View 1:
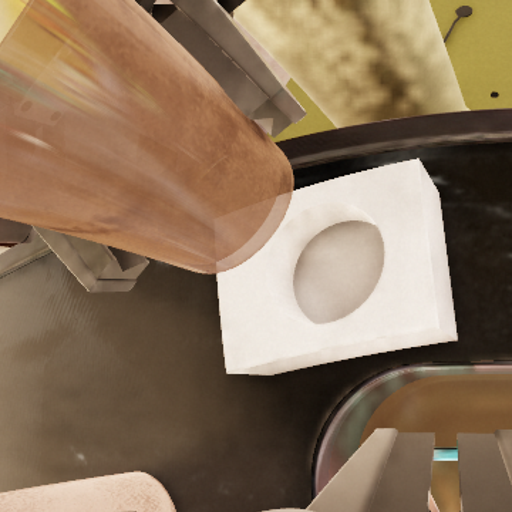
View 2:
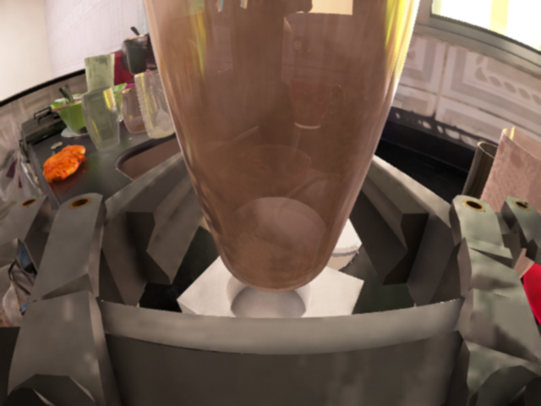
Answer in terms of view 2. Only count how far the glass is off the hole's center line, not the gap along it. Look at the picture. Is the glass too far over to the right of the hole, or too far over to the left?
right
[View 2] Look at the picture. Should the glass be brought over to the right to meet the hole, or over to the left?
left
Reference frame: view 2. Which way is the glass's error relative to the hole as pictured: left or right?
Right
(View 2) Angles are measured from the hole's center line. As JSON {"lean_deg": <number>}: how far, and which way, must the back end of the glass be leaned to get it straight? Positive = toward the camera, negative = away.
{"lean_deg": -9}
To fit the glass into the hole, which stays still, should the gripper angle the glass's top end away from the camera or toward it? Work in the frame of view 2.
Angle the top end 9 degrees away from the camera.
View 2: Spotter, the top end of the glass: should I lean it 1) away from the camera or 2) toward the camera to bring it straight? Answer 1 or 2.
1
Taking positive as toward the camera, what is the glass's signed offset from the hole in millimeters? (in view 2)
+12.9 mm
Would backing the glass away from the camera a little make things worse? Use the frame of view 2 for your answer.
No
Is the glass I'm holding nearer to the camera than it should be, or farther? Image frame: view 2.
It's nearer than it should be.
